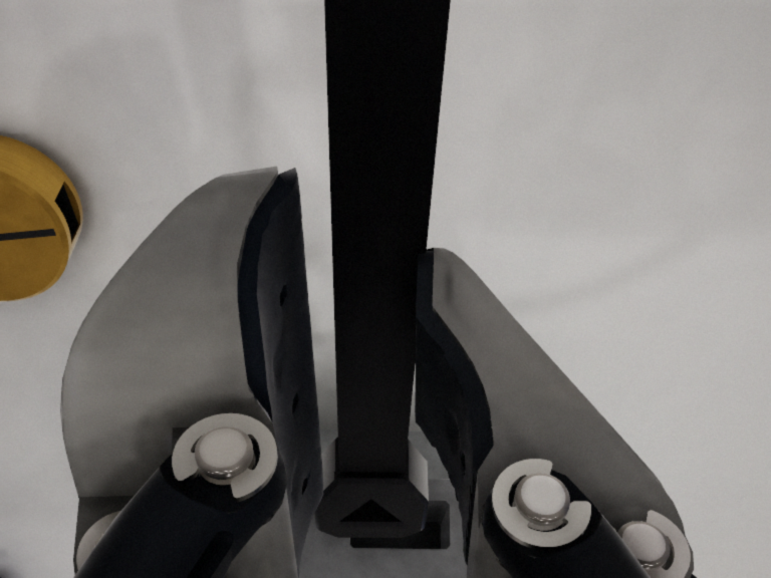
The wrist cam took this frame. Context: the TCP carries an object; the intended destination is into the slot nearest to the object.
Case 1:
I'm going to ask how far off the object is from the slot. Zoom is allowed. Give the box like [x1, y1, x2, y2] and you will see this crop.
[200, 208, 570, 578]
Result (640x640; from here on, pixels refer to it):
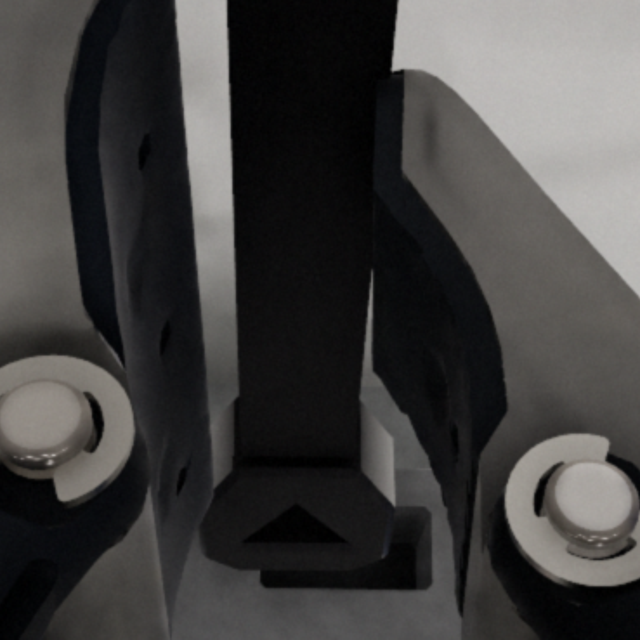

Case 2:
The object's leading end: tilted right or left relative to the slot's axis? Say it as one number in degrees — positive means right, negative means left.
0

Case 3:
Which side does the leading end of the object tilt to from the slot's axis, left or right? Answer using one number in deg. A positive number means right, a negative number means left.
0

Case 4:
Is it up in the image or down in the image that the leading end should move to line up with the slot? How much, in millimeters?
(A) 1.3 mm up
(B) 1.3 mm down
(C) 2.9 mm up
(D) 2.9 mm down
C

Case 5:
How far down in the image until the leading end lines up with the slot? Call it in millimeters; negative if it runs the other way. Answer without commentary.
-2.9

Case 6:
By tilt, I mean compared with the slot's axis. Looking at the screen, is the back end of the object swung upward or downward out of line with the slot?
upward

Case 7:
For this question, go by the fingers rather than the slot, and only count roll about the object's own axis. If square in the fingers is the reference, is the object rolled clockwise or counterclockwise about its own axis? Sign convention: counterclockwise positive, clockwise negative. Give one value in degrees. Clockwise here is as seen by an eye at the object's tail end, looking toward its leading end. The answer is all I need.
0

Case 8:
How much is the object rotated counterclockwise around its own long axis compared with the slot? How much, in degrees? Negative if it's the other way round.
1

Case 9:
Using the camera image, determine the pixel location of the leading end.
[294, 533]

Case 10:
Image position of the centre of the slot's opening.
[345, 546]

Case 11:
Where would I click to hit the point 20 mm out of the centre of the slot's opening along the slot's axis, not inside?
[353, 513]

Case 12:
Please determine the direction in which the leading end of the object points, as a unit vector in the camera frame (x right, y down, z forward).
[-0.03, 0.60, 0.80]

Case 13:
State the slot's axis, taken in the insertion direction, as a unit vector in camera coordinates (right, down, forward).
[-0.03, 0.43, 0.90]

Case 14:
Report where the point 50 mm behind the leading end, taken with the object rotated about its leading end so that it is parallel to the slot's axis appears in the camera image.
[304, 419]

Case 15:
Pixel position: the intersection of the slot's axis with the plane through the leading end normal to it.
[354, 509]

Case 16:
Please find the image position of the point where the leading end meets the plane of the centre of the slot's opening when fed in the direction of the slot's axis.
[291, 568]
